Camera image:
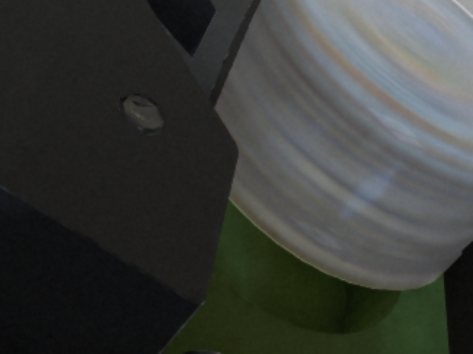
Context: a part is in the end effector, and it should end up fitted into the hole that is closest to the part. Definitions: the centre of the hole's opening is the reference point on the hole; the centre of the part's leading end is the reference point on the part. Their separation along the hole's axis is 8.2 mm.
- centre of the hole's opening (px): [272, 172]
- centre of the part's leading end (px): [316, 149]
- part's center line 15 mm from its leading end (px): [386, 65]
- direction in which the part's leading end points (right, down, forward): [-0.52, 0.75, 0.40]
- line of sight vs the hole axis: 56.5 degrees
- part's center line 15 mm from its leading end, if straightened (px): [393, 72]
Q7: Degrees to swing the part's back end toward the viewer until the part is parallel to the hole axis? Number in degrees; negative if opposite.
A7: -0.4
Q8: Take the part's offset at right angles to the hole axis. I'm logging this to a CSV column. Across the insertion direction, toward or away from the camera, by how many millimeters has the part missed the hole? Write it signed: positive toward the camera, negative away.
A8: 1.7
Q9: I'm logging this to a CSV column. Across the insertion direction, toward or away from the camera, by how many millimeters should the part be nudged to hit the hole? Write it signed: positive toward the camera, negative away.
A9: -1.7
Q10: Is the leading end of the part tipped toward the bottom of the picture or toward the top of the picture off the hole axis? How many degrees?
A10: down, 4.5 degrees
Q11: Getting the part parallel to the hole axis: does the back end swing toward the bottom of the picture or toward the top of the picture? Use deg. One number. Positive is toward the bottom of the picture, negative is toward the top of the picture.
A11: 4.5
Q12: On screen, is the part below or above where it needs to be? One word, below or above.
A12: below
